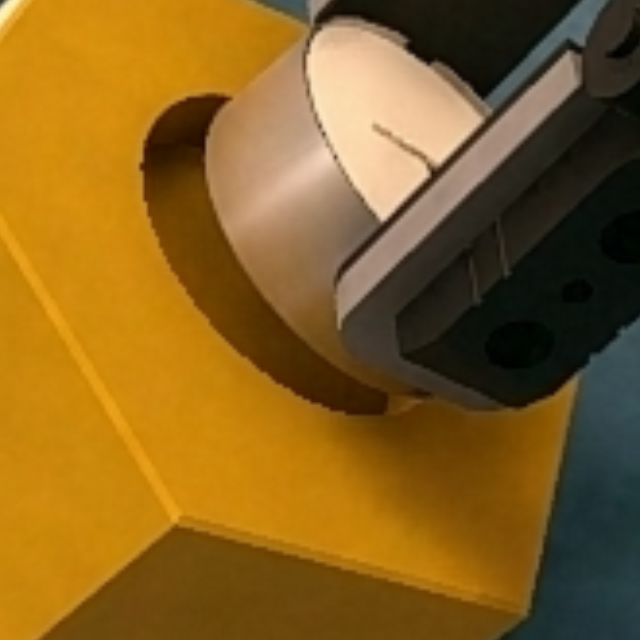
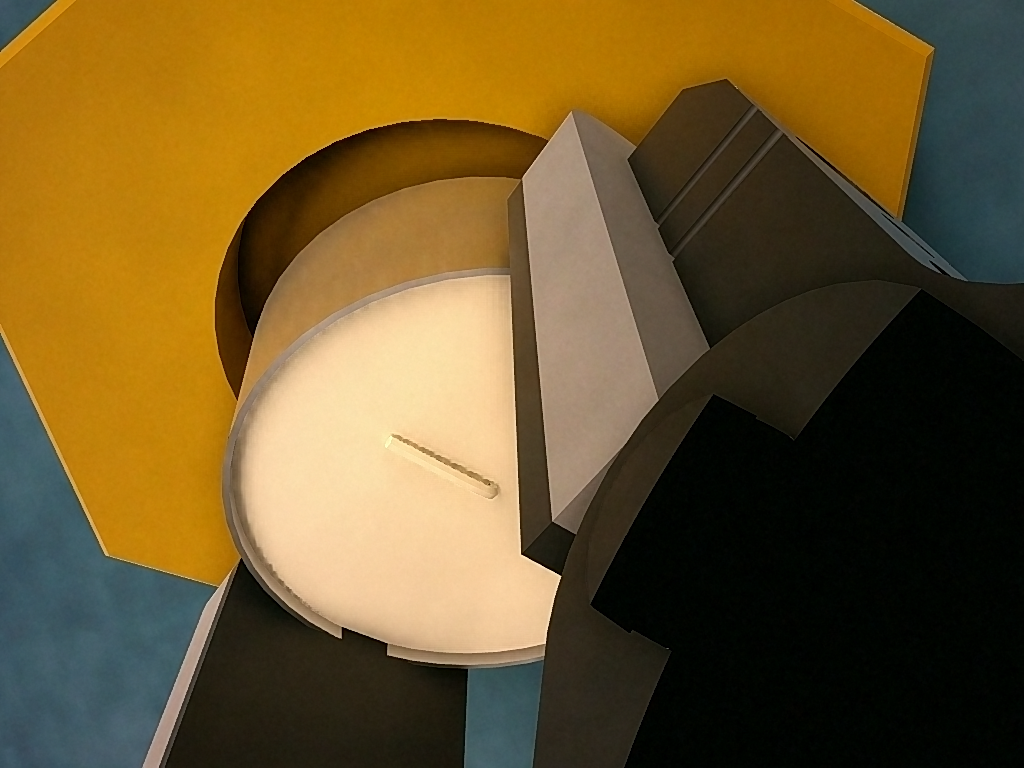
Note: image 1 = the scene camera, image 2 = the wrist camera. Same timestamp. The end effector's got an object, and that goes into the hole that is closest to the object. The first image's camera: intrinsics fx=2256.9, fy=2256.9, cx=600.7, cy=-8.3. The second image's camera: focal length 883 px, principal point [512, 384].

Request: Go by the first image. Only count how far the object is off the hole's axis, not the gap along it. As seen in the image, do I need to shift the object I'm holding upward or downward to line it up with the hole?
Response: upward

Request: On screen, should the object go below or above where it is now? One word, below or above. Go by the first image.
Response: above

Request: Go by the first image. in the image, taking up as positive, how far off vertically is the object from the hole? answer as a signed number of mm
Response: -2.5 mm

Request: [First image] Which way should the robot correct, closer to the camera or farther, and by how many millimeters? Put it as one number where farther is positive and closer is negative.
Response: -1.6 mm

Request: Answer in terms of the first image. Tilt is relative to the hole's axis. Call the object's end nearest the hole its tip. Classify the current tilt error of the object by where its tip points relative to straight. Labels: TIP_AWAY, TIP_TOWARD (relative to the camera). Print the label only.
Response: TIP_TOWARD

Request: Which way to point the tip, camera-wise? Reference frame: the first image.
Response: Away from the camera.
